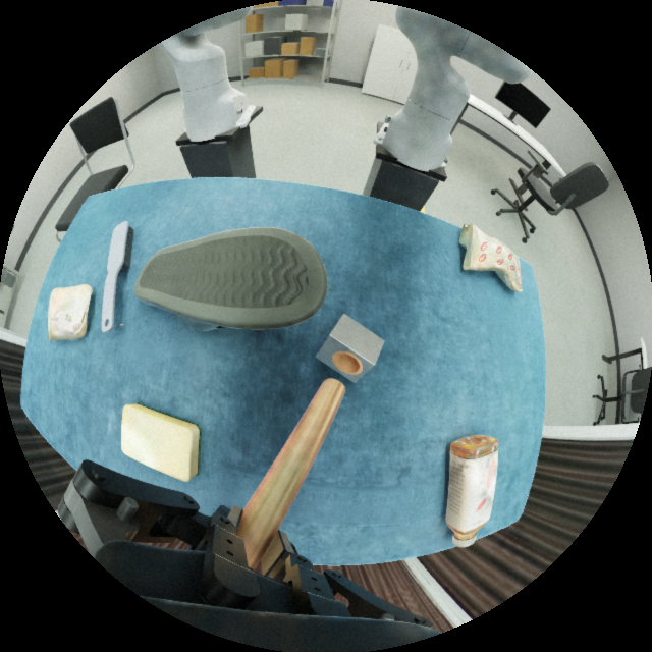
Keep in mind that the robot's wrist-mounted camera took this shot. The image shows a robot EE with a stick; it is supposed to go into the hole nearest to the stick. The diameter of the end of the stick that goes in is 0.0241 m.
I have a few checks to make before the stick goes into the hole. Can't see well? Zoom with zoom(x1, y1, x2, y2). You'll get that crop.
zoom(240, 320, 410, 490)
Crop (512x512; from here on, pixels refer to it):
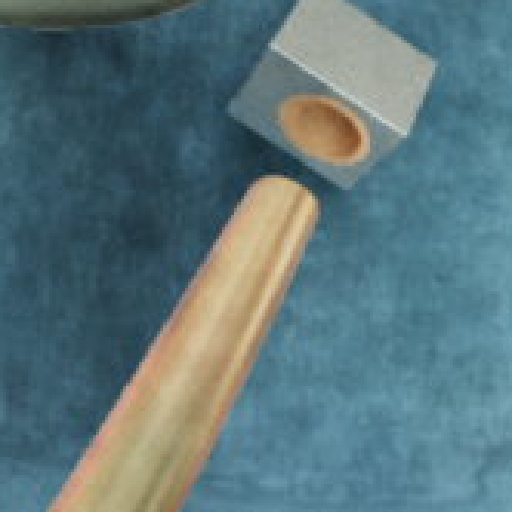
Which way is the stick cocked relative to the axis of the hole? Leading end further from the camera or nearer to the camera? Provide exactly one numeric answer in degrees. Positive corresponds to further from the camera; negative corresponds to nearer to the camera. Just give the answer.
12
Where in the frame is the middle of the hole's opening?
(323, 130)
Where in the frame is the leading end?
(283, 202)
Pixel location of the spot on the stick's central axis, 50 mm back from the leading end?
(220, 323)
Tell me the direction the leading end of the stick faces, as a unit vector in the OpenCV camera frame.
[0.36, -0.46, 0.81]
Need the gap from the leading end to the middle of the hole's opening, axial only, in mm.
29 mm
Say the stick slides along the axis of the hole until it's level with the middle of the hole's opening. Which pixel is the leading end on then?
(319, 138)
